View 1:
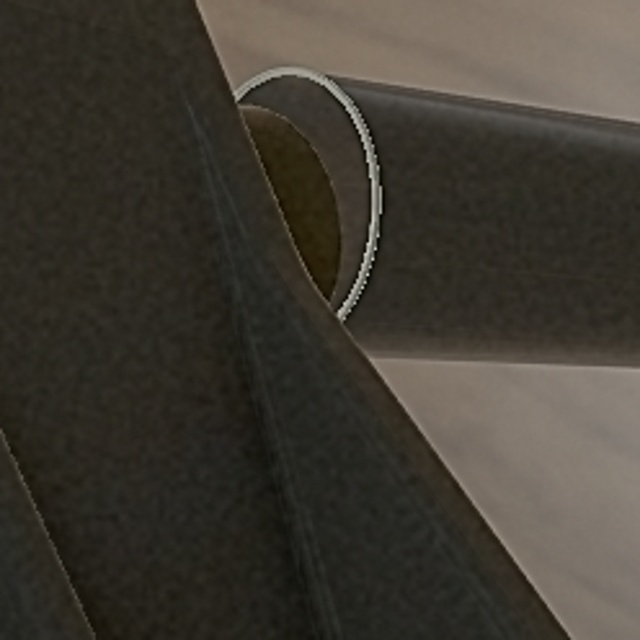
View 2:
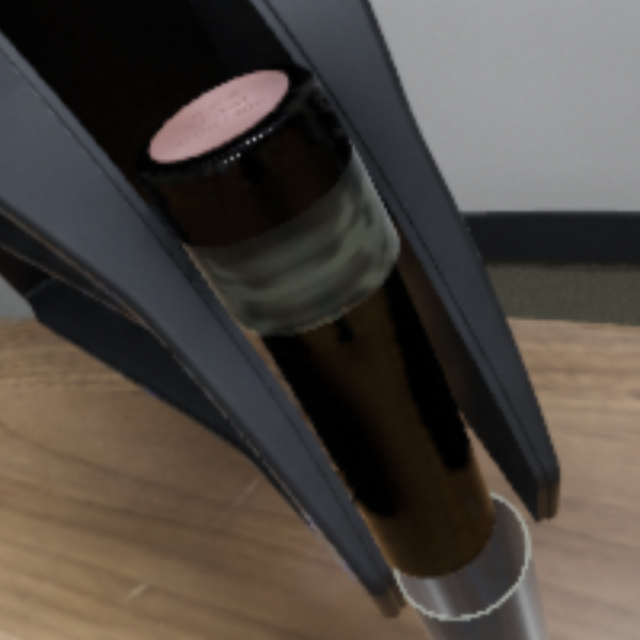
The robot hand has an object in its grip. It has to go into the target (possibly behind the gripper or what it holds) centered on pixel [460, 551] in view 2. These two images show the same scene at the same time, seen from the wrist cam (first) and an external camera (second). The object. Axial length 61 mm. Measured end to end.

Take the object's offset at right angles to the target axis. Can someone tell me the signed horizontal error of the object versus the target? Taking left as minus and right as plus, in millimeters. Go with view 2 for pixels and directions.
-2 mm
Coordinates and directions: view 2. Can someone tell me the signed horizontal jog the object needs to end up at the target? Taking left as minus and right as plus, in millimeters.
+2 mm
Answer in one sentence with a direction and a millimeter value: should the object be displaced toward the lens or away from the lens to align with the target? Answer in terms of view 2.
It should be displaced 2 mm toward the lens.
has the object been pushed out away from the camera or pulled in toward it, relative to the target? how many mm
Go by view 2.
pushed out away from the camera, 2 mm
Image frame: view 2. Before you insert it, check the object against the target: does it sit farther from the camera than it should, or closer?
Farther
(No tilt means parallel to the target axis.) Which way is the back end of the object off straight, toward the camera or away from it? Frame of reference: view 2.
Away from the camera, by 10°.
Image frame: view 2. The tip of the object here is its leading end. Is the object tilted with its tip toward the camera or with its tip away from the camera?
It's tilted 10° with its tip toward the camera.
